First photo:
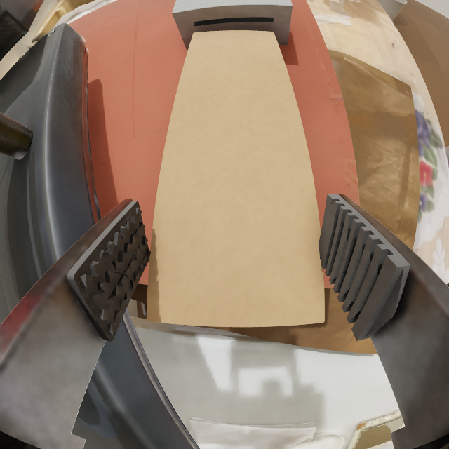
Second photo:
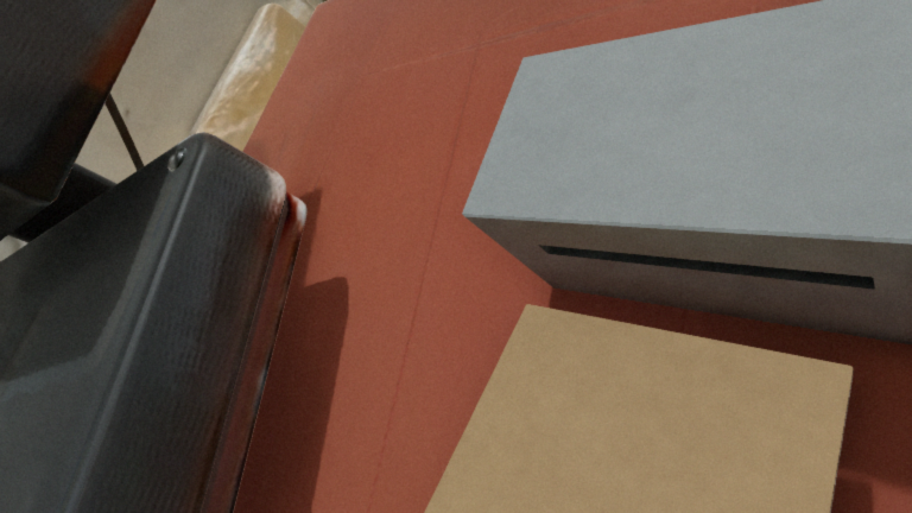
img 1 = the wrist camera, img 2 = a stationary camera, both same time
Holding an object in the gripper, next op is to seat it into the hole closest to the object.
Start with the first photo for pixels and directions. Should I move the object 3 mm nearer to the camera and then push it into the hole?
Not yet. Swing the object's tail end 14 deg further from the camera, pivoting on its leading end. Twist it 4 deg anticlockwise, as seen from its tail end. Then make that move, and guide it straight in.

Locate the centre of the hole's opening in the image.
(233, 20)

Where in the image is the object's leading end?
(233, 31)

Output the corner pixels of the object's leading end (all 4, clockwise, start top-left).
(193, 32), (273, 31), (273, 34), (193, 35)

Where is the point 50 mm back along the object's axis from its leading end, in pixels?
(234, 61)

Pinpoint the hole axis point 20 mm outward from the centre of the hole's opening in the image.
(233, 33)

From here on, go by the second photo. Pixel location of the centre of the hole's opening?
(675, 263)

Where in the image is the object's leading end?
(662, 332)

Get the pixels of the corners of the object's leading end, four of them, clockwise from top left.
(526, 303), (853, 365), (853, 374), (530, 310)

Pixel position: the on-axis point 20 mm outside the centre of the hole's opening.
(649, 357)

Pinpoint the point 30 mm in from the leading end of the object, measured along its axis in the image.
(611, 476)

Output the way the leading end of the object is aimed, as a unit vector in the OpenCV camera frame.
[0.46, -0.78, 0.43]

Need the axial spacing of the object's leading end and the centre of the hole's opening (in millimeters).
14 mm

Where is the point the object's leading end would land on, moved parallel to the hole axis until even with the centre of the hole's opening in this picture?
(679, 268)

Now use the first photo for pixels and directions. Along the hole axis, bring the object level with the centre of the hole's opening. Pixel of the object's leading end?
(233, 22)
